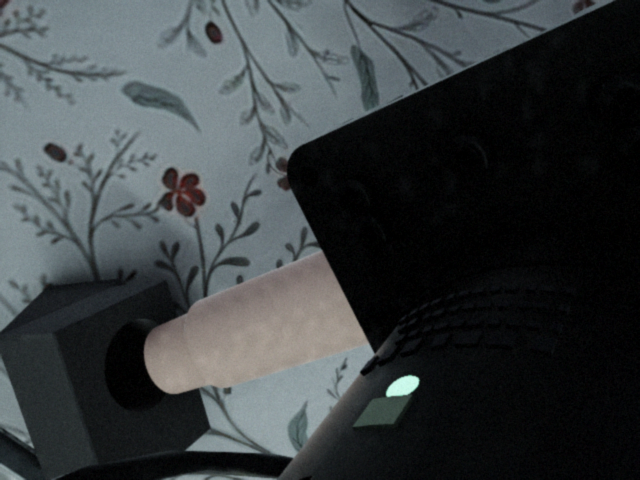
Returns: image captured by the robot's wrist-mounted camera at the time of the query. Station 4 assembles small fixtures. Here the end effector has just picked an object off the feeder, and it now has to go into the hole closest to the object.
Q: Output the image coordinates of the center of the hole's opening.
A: [142, 364]

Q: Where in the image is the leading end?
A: [167, 360]

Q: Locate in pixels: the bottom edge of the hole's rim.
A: [140, 411]

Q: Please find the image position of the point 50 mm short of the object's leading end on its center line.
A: [286, 317]

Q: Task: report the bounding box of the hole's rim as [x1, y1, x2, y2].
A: [104, 319, 174, 411]

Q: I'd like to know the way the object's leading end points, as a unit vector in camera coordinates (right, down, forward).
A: [-0.87, 0.35, 0.35]

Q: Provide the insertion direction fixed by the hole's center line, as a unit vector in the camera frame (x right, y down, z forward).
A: [-0.86, 0.13, 0.50]

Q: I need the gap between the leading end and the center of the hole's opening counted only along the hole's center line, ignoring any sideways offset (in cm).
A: 0.6 cm

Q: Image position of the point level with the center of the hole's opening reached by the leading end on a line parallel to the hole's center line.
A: [154, 360]

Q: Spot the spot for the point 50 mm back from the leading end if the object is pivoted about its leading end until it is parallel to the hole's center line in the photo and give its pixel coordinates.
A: [283, 356]

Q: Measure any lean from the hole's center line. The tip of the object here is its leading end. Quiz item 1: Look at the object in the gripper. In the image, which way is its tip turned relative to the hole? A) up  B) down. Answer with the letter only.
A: B

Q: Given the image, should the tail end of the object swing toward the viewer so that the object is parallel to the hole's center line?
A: yes

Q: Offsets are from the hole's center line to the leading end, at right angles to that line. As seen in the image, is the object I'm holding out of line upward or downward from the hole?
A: upward

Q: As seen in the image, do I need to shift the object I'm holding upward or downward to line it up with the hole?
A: downward

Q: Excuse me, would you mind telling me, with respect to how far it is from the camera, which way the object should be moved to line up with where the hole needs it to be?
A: Nearer the camera
